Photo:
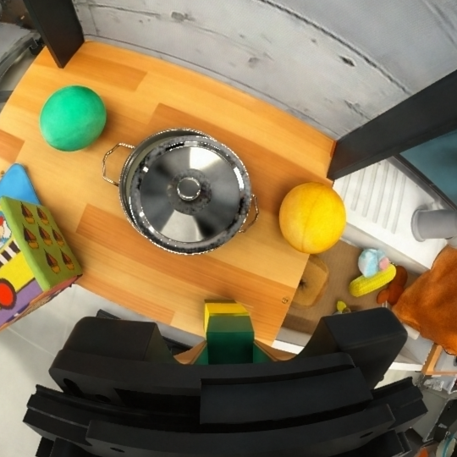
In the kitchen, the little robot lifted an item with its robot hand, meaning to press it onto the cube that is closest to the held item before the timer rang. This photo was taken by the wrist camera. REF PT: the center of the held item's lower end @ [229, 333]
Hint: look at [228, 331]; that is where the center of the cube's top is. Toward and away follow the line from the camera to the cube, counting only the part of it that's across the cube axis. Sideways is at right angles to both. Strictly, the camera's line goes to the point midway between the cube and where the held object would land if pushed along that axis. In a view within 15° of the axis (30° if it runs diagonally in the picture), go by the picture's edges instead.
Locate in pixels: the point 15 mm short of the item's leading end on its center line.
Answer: [229, 343]
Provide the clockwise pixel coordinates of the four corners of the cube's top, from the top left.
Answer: [208, 312], [249, 312], [246, 348], [207, 349]
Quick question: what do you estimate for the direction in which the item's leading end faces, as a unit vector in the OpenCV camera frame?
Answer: [-0.04, 0.02, 1.00]
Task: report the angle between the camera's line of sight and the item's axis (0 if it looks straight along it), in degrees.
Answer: 25.1
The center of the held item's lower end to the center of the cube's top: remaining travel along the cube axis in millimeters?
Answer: 4.3 mm
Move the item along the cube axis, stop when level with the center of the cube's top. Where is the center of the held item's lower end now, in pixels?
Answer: [228, 331]
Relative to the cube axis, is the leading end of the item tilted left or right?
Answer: Right
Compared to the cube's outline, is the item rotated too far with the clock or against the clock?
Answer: against
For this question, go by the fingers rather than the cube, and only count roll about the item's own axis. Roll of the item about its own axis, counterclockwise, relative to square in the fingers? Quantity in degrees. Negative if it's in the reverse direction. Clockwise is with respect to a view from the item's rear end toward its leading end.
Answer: -1.0
